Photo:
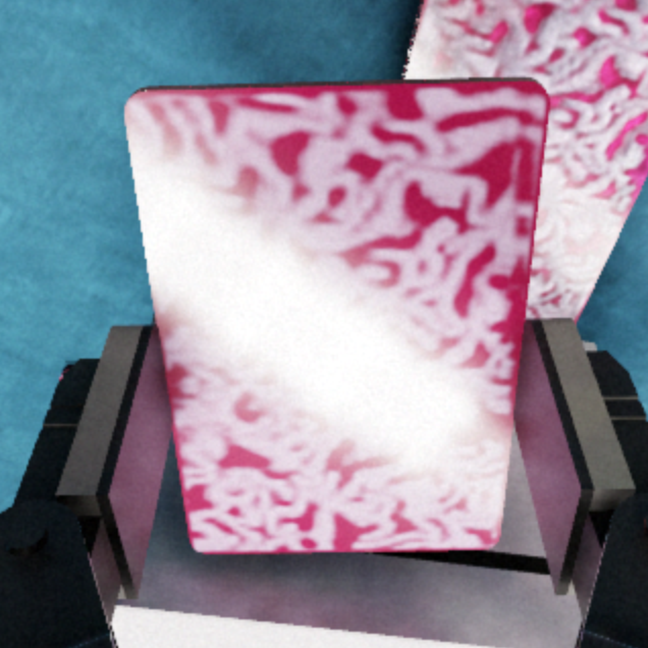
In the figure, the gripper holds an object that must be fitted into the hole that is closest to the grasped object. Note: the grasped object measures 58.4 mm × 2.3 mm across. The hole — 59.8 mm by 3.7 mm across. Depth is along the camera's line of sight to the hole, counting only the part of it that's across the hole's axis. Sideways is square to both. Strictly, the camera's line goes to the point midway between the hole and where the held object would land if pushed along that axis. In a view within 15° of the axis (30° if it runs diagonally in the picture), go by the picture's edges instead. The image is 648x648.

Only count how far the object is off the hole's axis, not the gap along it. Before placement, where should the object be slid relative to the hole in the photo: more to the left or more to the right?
It should be slid more to the right.

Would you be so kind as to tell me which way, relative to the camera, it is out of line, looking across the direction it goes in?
Toward the camera

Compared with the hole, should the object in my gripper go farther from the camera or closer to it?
It should go farther from the camera.

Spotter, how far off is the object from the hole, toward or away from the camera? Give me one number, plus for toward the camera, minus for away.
+14.8 mm

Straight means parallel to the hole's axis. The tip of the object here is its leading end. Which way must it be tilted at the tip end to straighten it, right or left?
left

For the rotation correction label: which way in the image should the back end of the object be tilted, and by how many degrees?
Right, 13.6°

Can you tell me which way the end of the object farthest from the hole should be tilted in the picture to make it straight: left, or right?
Right

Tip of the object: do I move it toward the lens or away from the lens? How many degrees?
Away from the lens, 4.8°

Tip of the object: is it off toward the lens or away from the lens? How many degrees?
Toward the lens, 4.8°
